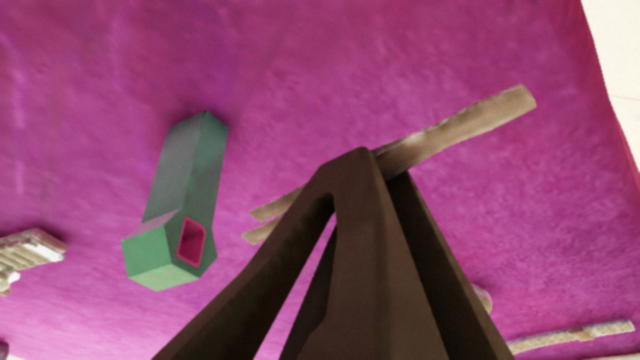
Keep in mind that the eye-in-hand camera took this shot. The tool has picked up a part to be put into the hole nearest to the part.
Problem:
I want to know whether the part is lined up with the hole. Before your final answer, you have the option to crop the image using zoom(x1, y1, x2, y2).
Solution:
zoom(140, 160, 340, 360)
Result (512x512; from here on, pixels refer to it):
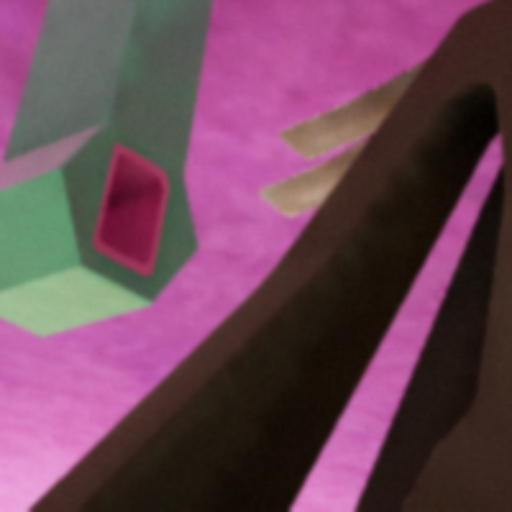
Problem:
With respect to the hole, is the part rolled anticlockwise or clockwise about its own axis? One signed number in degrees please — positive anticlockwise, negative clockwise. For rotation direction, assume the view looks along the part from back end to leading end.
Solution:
-11
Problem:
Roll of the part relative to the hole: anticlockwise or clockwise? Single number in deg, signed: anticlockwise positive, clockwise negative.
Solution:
-11
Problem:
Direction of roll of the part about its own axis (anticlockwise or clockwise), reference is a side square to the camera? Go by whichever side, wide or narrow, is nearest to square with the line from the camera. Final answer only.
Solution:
anticlockwise
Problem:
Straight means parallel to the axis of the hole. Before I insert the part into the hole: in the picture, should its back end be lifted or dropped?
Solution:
Dropped
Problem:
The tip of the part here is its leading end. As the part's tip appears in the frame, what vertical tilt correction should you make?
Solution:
Tip tilted up
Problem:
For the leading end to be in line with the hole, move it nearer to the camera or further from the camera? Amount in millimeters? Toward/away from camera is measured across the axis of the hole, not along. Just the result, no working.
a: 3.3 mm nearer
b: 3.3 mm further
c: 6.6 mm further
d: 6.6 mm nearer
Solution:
a
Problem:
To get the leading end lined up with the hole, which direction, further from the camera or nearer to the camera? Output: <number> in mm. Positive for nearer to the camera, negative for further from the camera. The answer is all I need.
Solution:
3.3
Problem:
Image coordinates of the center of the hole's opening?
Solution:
[133, 209]
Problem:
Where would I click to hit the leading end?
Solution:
[281, 175]
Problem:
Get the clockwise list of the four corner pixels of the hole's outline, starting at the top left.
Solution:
[118, 151], [165, 180], [148, 268], [98, 241]
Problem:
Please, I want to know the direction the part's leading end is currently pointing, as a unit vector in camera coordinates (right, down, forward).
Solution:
[-0.76, 0.39, 0.52]
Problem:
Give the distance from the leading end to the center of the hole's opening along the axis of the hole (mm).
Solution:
19.1
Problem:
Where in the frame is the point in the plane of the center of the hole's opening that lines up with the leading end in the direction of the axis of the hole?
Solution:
[157, 217]
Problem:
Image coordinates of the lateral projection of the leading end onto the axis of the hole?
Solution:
[258, 166]
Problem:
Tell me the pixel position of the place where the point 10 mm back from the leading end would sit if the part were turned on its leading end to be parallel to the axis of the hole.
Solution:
[353, 151]
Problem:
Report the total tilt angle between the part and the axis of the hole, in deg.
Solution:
6
